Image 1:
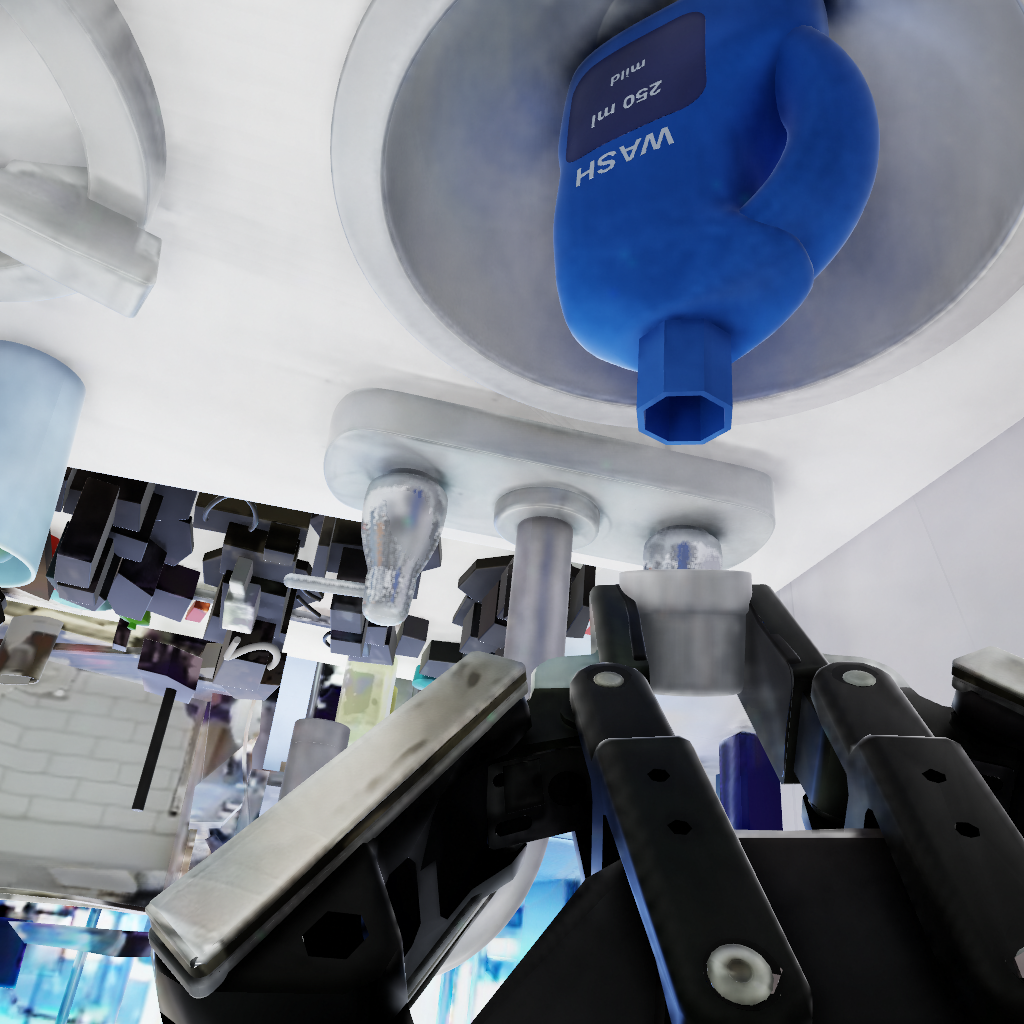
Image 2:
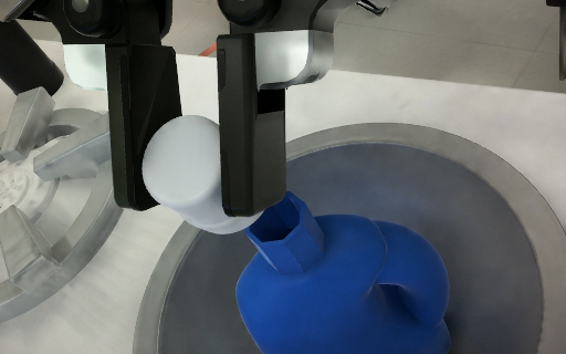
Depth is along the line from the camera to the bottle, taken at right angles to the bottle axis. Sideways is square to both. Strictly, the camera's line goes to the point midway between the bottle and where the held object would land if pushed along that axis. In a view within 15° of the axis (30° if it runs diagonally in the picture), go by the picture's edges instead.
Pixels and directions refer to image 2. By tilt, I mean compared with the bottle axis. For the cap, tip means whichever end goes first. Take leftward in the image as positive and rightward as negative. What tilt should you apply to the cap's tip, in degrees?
12°
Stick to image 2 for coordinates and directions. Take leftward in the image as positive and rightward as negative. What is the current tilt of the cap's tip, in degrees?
-12°
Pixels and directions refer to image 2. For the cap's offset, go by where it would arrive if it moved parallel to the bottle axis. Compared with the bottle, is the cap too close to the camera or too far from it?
Too close
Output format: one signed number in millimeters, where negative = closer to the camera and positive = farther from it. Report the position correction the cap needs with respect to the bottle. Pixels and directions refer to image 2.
8
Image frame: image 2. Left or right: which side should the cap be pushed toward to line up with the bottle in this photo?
right
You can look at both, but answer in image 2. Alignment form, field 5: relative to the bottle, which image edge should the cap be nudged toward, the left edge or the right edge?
Right edge
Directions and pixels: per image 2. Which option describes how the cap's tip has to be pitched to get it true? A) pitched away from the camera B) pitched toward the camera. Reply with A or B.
B
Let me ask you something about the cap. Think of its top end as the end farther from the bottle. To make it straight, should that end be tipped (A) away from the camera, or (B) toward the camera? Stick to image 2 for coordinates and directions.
A
